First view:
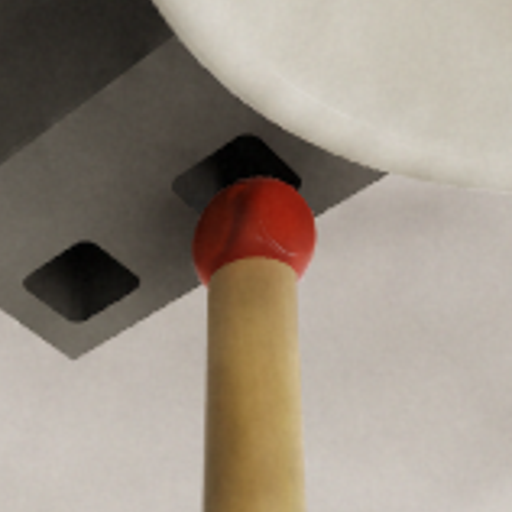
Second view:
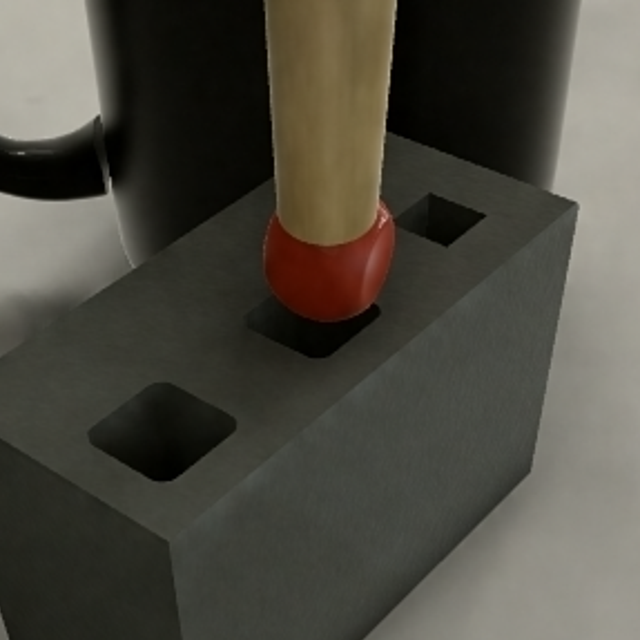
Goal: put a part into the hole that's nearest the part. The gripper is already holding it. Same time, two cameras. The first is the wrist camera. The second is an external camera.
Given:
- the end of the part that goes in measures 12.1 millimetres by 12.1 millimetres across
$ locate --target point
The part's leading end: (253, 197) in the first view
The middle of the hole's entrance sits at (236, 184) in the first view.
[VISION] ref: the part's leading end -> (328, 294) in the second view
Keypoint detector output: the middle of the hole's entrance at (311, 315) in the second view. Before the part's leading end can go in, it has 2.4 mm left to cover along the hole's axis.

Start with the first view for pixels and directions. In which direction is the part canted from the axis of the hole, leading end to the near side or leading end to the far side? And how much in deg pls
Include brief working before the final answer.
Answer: If it were straight, the part would be seen about 47° from end-on
It's seen about 55° from end-on
Its rear end leans 55 - 47 = 8° to the far side, so its leading end points to the near side
So: Near side, 8 deg
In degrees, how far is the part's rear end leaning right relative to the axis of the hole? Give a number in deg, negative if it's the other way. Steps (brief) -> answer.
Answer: Leading end at (253, 197)
30 mm back along its center line: (254, 413)
If it were straight, that would be at (265, 392)
The difference has a component of 11.8 px left
At about 8.52 px/mm, that's 11.8 / 8.52 = 1.4 mm
Its rear end leans asin(1.4 / 30) = 3° that way, so its leading end points right
So: -3
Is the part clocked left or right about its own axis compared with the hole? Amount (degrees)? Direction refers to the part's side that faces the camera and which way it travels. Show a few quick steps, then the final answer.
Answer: Across its leading end, its midline runs from (218, 181) to (287, 212)
Matched to the hole, that would run from (226, 176) to (279, 217)
So it's rolled about 14° left
So: Left, 14 deg
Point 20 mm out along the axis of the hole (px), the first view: (243, 310)
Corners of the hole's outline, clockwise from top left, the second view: (235, 321), (303, 271), (388, 309), (320, 363)
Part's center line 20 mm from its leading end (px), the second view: (330, 146)
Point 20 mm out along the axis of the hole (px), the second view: (310, 155)
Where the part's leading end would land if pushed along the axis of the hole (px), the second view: (328, 312)
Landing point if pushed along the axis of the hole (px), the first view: (252, 182)
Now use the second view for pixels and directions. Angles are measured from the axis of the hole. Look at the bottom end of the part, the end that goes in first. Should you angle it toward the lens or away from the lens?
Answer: toward
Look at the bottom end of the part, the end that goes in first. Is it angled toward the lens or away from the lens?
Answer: away
